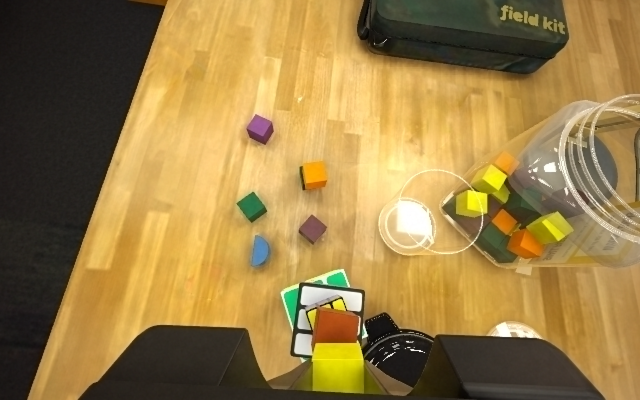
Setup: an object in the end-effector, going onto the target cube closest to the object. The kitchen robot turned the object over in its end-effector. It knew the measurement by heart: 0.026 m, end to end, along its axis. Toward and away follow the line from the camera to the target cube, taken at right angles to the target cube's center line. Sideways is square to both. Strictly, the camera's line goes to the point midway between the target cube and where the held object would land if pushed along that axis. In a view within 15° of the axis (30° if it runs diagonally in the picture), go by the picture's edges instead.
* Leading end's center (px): (338, 367)
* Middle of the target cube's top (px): (336, 335)
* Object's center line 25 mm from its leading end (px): (338, 388)
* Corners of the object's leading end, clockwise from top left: (315, 342), (359, 342), (361, 392), (316, 392)
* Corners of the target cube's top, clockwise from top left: (319, 310), (359, 316), (354, 362), (312, 355)
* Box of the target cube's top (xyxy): [312, 310, 359, 362]
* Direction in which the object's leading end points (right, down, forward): [0.06, 0.19, 0.98]
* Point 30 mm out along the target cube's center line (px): (344, 348)
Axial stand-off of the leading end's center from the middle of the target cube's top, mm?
Hard to tell when looking along the axis: about 3 to 23 mm. A look from the side would settle it.
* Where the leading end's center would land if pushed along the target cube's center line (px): (336, 362)
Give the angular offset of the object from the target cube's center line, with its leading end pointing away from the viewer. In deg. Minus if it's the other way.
0
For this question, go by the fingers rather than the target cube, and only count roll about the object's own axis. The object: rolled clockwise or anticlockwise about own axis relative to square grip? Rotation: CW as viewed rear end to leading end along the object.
Anticlockwise
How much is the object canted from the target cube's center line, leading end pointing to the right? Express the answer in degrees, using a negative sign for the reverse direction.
9
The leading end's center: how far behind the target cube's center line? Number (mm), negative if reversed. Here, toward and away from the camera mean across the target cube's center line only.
12.7
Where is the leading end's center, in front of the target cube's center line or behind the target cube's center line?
Behind
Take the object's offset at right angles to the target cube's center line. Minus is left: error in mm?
-7.4 mm
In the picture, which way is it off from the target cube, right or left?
left
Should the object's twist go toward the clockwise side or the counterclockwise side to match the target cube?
clockwise
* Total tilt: 9 degrees
